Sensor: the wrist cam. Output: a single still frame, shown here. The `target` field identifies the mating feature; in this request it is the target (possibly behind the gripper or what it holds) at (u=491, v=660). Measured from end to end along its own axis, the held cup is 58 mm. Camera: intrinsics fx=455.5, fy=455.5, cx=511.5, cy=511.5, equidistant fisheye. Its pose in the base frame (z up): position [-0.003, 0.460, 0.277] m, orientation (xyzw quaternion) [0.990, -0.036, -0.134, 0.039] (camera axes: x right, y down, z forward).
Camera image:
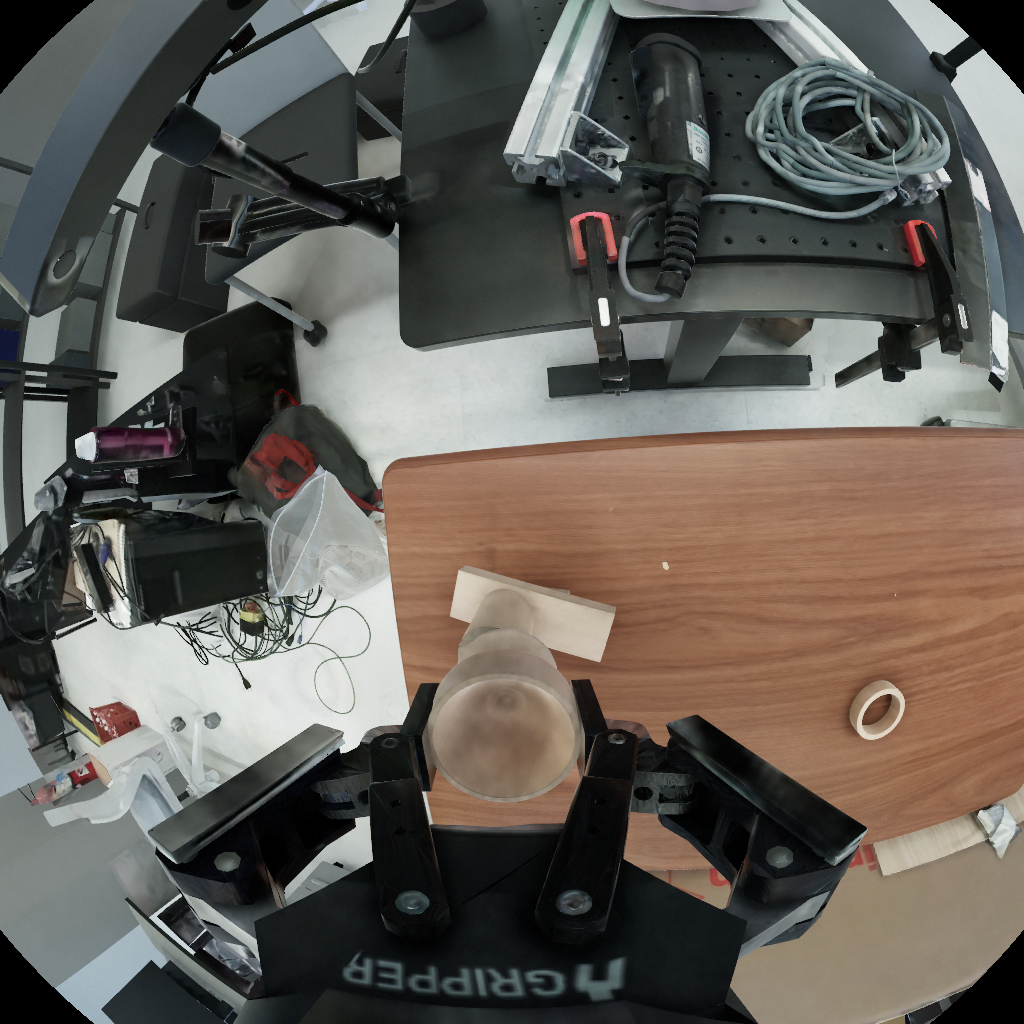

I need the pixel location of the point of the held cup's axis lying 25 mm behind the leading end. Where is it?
(505, 699)
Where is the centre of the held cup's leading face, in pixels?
(506, 674)
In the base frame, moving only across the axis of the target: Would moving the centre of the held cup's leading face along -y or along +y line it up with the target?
+y
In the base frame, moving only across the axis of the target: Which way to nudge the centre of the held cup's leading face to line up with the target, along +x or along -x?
-x
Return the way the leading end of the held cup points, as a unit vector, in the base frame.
[-0.26, -0.05, -0.96]
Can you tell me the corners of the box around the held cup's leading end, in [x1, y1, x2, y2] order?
[457, 627, 556, 717]
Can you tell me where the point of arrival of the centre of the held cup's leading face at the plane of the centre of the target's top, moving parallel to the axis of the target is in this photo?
(510, 669)
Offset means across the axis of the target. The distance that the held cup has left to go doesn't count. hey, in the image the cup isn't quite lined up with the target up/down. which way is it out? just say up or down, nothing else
down
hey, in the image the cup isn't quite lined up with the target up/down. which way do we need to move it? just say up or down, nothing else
up
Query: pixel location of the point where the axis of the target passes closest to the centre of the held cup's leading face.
(487, 665)
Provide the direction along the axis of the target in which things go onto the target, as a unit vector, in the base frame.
[0.00, 0.00, -1.00]
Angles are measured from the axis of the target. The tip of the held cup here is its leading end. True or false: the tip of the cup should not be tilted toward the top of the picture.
False
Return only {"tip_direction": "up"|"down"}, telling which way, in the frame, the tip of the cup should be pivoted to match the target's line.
{"tip_direction": "up"}
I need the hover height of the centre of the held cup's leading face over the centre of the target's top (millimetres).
5.6
